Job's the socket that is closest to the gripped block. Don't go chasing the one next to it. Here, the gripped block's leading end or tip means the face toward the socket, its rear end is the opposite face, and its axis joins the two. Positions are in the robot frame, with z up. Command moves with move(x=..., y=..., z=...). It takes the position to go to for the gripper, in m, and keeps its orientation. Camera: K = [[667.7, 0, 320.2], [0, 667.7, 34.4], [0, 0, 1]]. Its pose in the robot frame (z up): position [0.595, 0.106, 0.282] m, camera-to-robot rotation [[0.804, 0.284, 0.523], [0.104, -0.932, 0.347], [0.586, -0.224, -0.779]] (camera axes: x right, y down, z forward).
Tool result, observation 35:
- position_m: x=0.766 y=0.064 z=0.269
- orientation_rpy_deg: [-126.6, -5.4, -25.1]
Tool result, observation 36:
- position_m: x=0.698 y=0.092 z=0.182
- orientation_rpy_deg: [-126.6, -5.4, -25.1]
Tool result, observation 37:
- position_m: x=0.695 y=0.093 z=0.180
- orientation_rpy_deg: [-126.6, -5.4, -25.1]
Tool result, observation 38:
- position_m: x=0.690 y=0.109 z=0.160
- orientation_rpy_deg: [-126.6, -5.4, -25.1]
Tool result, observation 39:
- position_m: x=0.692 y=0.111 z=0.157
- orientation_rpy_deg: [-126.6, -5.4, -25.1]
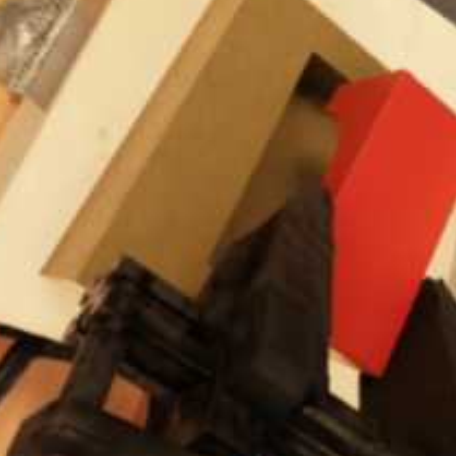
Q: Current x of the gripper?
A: 0.692 m
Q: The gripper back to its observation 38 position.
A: move(x=0.690, y=0.109, z=0.160)
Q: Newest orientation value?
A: [-126.6, -5.4, -25.1]
